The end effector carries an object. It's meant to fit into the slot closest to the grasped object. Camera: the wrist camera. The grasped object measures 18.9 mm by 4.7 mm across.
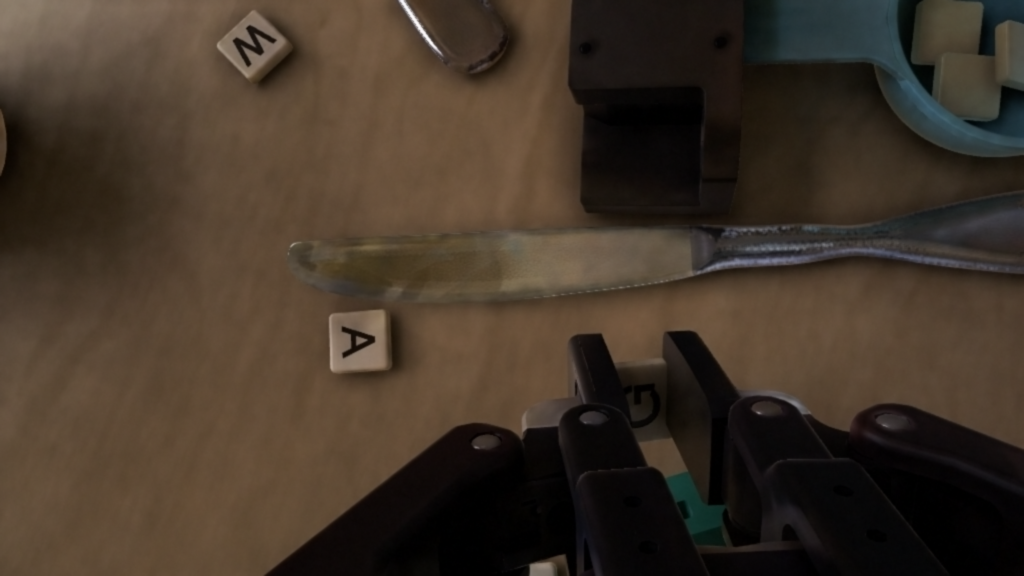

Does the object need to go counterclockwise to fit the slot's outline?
No
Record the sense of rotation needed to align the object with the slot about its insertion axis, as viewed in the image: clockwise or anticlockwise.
clockwise
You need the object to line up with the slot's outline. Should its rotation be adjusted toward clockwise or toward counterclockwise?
It should be adjusted toward clockwise.
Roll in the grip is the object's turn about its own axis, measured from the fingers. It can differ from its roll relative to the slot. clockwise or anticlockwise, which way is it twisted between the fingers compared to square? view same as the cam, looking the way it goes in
anticlockwise
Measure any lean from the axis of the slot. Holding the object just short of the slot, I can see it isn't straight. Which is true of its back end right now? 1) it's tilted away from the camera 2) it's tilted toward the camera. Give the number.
1
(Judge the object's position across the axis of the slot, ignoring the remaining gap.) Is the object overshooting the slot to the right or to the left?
right
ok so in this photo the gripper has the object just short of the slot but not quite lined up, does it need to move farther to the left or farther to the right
farther to the left
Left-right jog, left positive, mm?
2 mm
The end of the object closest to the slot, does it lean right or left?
It leans left.
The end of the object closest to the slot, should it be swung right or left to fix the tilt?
It should be swung right.
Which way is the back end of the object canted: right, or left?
It's canted right.
